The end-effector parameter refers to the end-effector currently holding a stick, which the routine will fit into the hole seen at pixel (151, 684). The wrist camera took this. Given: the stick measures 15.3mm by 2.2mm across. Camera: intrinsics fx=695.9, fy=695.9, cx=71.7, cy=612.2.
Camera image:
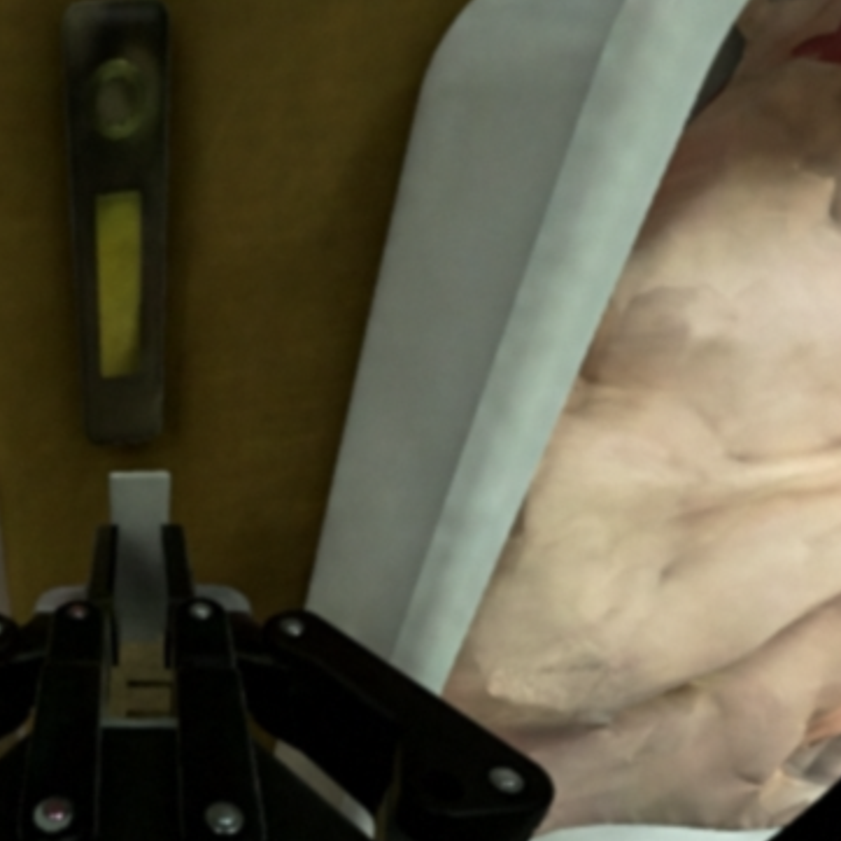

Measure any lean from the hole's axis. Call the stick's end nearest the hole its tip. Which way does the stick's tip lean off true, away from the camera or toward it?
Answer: Toward
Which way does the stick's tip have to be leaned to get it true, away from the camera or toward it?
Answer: Away
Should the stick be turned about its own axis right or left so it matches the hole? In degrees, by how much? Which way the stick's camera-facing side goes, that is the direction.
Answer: right, 0.4°
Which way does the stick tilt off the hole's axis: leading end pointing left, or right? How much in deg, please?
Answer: right, 0.5°
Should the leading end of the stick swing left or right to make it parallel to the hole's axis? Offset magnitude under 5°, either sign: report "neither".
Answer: neither
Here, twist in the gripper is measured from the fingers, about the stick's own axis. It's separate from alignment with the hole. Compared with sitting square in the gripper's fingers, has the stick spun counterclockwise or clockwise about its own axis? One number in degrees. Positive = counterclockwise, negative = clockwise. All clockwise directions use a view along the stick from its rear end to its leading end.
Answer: -0.4
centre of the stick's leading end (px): (140,641)
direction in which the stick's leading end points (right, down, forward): [0.06, 0.80, 0.60]
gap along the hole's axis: 22 mm
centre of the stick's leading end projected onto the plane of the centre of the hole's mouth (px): (140,690)
